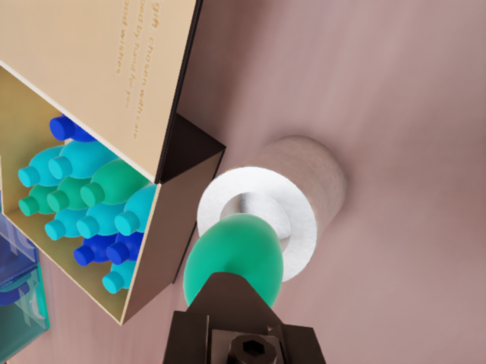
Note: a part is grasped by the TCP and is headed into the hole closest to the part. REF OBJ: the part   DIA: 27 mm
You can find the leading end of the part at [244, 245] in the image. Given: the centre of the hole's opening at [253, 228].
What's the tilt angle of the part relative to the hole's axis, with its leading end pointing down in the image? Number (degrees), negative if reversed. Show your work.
Leading end at [244, 245]
10 mm back along its center line: [239, 260]
If it were straight, that would be at [234, 258]
The difference has a component of 1.4 px down in the image
At about 3.09 px/mm, that's 1.4 / 3.09 = 0.5 mm
Its back end leans asin(0.5 / 10) = 3° that way, so its leading end points up in the image
Answer: -3

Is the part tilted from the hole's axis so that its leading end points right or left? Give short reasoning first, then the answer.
Leading end at [244, 245]
10 mm back along its center line: [239, 260]
If it were straight, that would be at [234, 258]
The difference has a component of 4.8 px right
At about 3.2 px/mm, that's 4.8 / 3.2 = 1.5 mm
Its back end leans asin(1.5 / 10) = 9° that way, so its leading end points left
Answer: left

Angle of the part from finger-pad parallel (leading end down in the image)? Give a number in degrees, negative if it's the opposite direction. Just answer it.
-5

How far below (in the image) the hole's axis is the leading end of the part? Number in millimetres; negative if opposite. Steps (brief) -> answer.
Leading end at [244, 245], hole at [253, 228]
Gap along the axis ≈ 24.3 mm
Pushed straight in, it lands at [265, 221]
Its miss has a component of 8.3 px up in the image
Scale that way ≈ 2.46 px/mm
Offset = 8.3 / 2.46 = 3.4 mm
Answer: -3.4
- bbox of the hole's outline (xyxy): [219, 192, 290, 262]
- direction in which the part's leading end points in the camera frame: [0.18, -0.28, 0.94]
